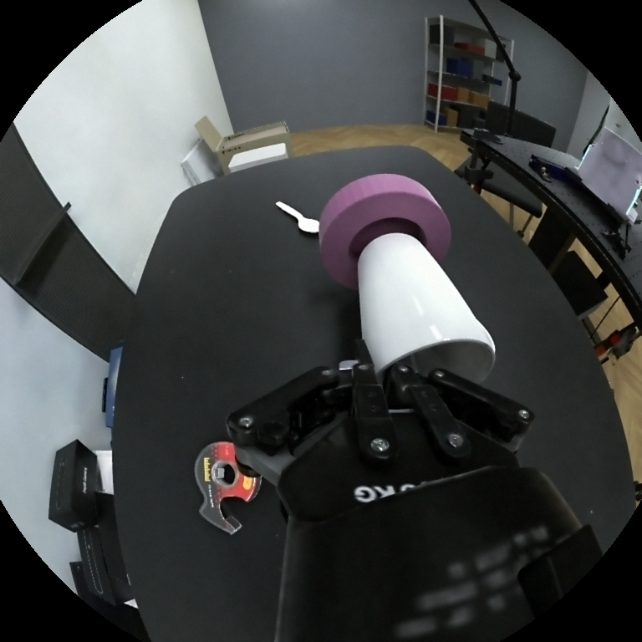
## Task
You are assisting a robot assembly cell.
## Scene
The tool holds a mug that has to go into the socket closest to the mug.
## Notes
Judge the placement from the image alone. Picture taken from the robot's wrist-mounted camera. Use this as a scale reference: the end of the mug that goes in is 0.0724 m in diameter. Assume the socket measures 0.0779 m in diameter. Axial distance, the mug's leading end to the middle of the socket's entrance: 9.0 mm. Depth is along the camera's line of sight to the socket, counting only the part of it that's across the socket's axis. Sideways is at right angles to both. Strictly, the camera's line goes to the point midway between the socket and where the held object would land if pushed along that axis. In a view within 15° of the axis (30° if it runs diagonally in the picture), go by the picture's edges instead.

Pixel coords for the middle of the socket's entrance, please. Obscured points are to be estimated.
(388, 250)
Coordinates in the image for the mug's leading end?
(392, 264)
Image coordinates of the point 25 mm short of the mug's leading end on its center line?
(399, 279)
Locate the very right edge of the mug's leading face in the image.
(425, 252)
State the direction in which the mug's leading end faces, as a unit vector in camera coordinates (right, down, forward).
[-0.01, -0.72, 0.69]
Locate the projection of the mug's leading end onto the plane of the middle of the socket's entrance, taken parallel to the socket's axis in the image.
(390, 257)
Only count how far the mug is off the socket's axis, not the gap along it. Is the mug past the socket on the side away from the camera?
Yes
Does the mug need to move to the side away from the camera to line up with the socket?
No
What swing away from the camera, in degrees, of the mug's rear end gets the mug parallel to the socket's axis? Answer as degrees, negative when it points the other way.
12
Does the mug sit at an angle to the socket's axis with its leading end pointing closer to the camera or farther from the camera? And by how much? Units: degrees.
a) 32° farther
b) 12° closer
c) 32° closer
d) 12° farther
d
